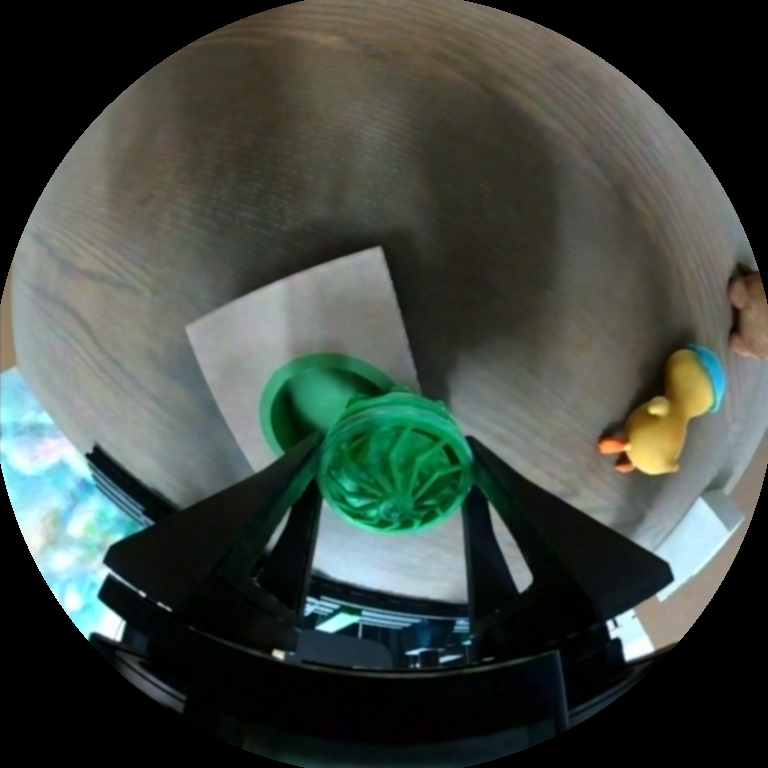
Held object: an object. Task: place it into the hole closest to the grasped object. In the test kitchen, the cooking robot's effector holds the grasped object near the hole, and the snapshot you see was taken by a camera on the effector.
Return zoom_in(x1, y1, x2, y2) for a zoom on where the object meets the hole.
zoom_in(180, 220, 580, 620)
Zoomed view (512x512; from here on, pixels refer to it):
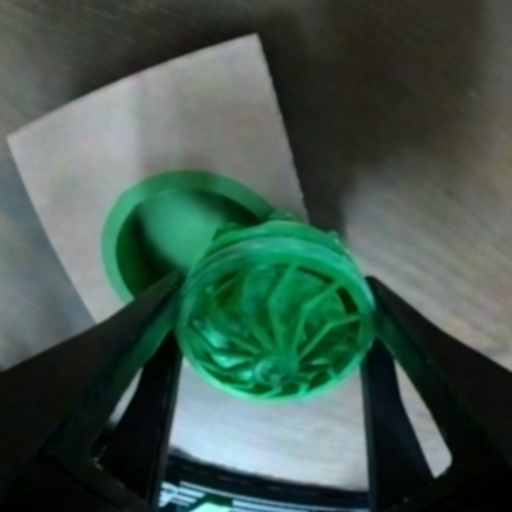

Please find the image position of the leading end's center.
(274, 287)

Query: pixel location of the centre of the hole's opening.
(194, 268)

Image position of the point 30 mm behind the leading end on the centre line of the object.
(274, 356)

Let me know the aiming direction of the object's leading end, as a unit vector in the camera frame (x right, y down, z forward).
[0.03, -0.33, 0.94]

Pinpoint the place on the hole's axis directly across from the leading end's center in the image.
(193, 272)

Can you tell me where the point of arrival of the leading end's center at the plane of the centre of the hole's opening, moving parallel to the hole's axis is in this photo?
(274, 284)

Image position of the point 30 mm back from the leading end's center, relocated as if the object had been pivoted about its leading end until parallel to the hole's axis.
(274, 361)

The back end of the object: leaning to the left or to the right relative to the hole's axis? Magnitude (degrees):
Left, 0.7°

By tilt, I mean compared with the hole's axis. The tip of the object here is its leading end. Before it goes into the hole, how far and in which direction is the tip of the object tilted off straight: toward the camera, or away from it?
3.1° away from the camera

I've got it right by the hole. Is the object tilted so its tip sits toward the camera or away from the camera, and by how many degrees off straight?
Tip away from the camera, 3.1°

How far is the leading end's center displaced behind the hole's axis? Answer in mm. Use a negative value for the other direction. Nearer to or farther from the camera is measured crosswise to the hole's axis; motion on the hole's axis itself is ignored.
+0.4

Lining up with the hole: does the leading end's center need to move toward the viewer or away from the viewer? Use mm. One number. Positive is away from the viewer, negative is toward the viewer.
-0.4
